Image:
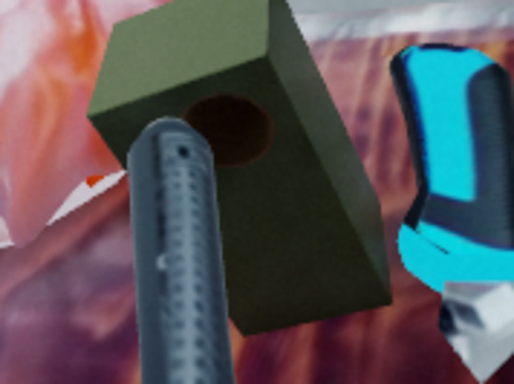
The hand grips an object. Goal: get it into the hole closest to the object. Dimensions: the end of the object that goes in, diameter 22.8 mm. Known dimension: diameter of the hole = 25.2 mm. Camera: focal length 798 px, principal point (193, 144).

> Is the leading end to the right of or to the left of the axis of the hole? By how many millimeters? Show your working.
Leading end at (168, 137), hole at (226, 131)
Gap along the axis ≈ 3.4 mm
Pushed straight in, it lands at (170, 129)
Its miss has a component of 55.8 px to the left
Scale that way ≈ 3.53 px/mm
Offset = 55.8 / 3.53 = 15.8 mm
So: Left, 15.8 mm
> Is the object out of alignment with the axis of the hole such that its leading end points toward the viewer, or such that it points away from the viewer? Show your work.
If it were straight, the object would be seen about 41° from end-on
It's seen about 37° from end-on
Its tail end leans 41 - 37 = 4° toward the viewer, so its leading end points away from the viewer
So: Away
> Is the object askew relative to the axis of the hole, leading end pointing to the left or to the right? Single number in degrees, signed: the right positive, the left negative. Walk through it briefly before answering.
Leading end at (168, 137)
50 mm back along its center line: (173, 266)
If it were straight, that would be at (145, 274)
The difference has a component of 27.2 px to the right
At about 4.31 px/mm, that's 27.2 / 4.31 = 6.3 mm
Its tail end leans asin(6.3 / 50) = 7° that way, so its leading end points to the left
So: -7
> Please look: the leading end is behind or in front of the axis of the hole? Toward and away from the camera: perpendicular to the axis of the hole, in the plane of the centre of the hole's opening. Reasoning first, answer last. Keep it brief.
Leading end at (168, 137), hole at (226, 131)
Gap along the axis ≈ 3.4 mm
Pushed straight in, it lands at (170, 129)
Its miss has a component of 4.8 px away from the viewer
Scale that way ≈ 2.71 px/mm
Offset = 4.8 / 2.71 = 1.8 mm
So: Behind
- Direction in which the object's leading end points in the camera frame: [-0.05, -0.61, 0.79]
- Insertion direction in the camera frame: [0.09, -0.65, 0.75]
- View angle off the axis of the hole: 40°
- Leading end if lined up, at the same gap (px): (225, 139)
